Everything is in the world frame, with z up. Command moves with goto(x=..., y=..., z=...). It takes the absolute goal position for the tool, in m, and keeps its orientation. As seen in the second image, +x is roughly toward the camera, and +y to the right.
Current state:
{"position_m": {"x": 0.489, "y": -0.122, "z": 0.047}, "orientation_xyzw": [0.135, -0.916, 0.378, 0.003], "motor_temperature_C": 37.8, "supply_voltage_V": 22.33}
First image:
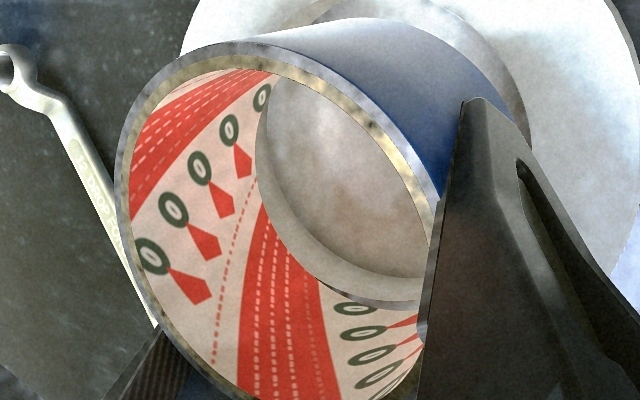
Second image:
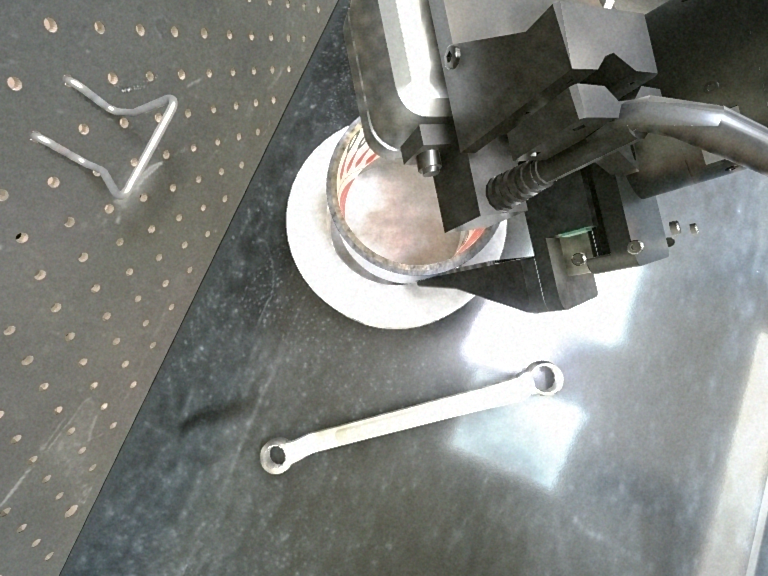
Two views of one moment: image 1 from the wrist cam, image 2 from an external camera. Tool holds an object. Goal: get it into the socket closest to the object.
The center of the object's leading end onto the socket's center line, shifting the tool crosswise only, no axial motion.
goto(x=0.489, y=-0.129, z=0.047)

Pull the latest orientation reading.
[0.135, -0.916, 0.378, 0.003]

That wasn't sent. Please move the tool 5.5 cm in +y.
goto(x=0.489, y=-0.067, z=0.047)
